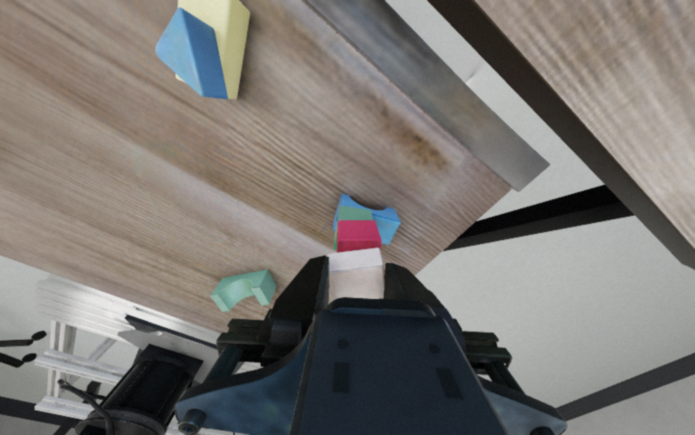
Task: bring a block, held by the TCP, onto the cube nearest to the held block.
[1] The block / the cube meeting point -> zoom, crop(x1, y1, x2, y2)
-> crop(300, 210, 400, 310)
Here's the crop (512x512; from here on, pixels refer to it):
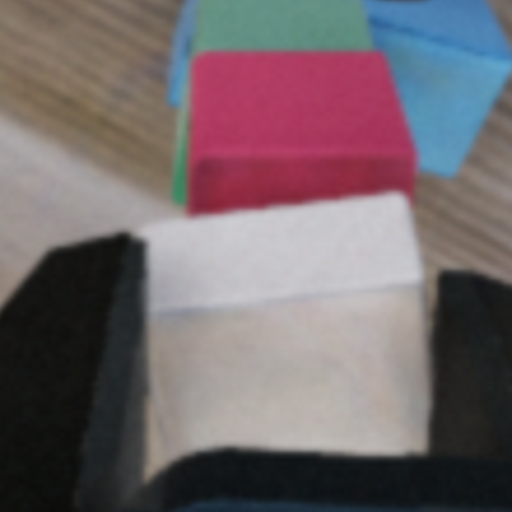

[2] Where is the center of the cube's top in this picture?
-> (297,249)

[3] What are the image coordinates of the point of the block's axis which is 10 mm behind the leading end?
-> (290,364)

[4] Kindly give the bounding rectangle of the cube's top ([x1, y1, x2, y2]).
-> [186, 151, 420, 336]

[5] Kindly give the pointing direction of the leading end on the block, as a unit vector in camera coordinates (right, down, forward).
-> [0.00, -0.49, 0.87]

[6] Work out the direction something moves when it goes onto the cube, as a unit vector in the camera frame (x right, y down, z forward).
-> [-0.01, -0.46, 0.89]

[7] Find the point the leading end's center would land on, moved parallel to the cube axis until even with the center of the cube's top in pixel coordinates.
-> (282,222)

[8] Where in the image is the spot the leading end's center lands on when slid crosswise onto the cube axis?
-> (304,328)

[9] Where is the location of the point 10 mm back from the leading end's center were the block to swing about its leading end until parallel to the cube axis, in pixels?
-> (292,362)

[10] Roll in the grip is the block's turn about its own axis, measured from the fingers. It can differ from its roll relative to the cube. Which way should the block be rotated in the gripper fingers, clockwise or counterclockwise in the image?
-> Clockwise

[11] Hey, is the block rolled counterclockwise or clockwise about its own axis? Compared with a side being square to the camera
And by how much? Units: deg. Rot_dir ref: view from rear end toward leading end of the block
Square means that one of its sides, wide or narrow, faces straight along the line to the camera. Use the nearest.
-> 6° counterclockwise

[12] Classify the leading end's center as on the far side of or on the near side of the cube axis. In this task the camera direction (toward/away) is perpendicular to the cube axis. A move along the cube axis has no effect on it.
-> Near side

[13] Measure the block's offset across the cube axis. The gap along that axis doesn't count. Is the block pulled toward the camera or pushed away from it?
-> pulled

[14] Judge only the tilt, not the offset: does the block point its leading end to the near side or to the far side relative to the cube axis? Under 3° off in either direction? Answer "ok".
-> ok

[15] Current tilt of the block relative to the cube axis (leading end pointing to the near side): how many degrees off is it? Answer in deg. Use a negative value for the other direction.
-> 2

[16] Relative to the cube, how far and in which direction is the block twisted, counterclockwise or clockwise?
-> It's twisted 10° counterclockwise.

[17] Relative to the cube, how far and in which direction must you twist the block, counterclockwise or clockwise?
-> Twist it 10° clockwise.

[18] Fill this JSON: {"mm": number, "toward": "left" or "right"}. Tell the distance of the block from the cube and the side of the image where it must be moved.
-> {"mm": 2, "toward": "right"}

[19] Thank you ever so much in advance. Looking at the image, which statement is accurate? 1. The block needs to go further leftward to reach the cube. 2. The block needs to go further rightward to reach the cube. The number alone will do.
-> 2
